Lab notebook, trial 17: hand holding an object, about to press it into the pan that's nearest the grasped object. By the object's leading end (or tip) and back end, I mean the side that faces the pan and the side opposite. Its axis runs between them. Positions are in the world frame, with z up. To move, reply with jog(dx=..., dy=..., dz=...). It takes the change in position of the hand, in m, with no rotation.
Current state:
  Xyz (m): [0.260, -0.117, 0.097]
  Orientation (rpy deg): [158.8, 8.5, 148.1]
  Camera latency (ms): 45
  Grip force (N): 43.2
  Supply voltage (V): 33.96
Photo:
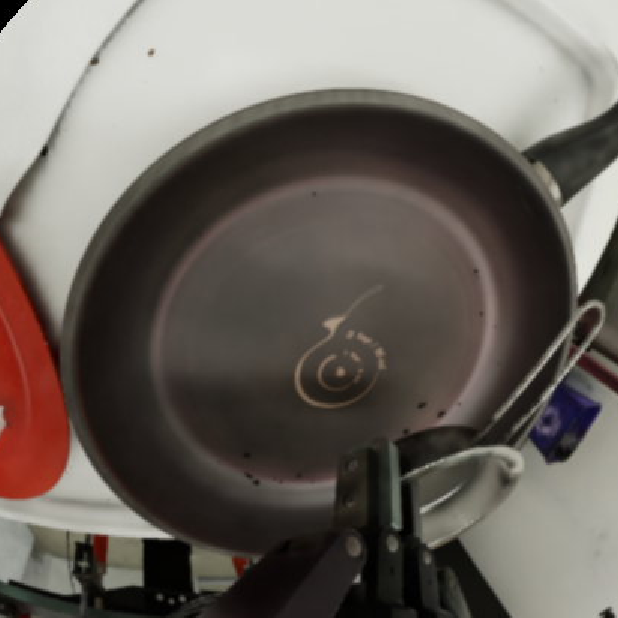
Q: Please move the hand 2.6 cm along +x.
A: jog(dx=0.026, dy=0.000, dz=0.000)
